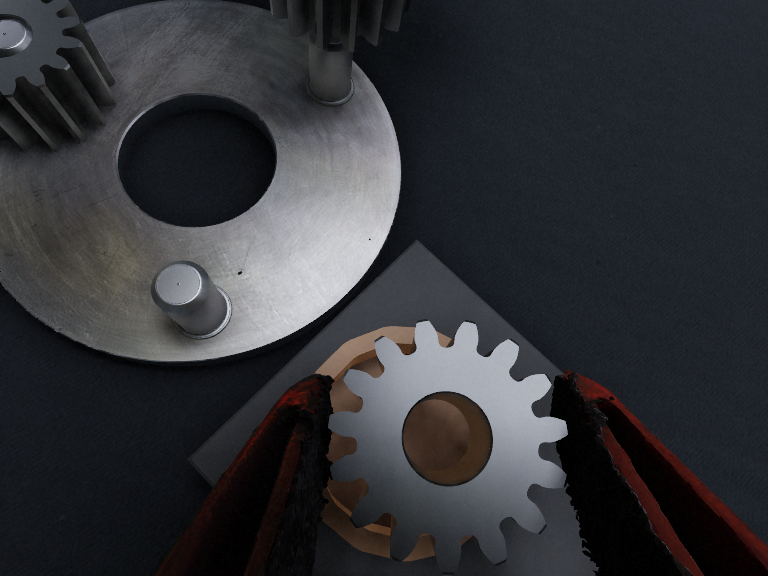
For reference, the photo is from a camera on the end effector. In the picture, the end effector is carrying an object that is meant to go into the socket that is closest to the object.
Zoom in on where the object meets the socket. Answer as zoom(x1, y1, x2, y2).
zoom(190, 176, 590, 576)
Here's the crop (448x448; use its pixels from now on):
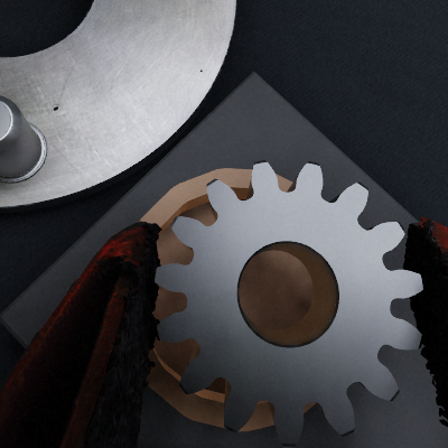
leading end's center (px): (274, 289)
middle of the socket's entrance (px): (244, 289)
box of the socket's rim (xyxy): [139, 187, 344, 404]
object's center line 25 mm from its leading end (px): (287, 293)
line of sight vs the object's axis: 5°
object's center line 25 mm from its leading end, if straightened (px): (310, 285)
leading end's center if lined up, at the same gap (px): (257, 288)
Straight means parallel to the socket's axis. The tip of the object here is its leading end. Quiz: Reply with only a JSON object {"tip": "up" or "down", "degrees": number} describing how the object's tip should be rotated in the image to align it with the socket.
{"tip": "down", "degrees": 3}
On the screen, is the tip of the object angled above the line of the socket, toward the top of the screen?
Yes
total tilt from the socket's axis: 9°
